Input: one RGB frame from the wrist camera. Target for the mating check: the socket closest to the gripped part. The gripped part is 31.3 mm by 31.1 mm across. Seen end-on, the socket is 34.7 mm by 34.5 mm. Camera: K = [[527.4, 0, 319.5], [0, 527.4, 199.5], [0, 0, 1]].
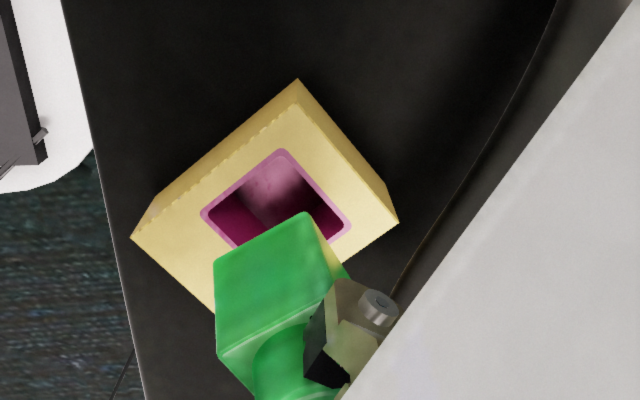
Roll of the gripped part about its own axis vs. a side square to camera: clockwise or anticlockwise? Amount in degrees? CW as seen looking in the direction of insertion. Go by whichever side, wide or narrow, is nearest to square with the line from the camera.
anticlockwise, 19 degrees
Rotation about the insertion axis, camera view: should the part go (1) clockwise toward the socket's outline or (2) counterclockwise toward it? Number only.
2
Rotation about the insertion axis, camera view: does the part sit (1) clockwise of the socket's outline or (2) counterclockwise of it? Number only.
1
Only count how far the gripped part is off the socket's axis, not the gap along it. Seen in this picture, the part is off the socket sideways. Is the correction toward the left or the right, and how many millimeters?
Toward the left, 3.8 mm
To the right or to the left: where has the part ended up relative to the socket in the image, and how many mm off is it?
To the right, 3.8 mm
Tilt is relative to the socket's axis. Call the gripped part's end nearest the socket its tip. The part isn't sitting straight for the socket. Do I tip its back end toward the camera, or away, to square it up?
Toward
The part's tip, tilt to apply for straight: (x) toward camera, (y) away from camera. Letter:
y
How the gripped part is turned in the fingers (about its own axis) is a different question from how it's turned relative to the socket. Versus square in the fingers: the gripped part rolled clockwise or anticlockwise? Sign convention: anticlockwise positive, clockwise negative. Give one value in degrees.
-33
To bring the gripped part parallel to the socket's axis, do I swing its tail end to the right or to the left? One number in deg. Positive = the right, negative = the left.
-10
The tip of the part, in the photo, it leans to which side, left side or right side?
left
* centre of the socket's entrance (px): [276, 220]
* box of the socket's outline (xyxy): [204, 153, 346, 280]
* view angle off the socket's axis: 27 degrees
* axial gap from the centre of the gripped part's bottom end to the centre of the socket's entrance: 30.4 mm
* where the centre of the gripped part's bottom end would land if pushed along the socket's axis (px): [287, 223]
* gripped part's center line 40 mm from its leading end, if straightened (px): [278, 366]
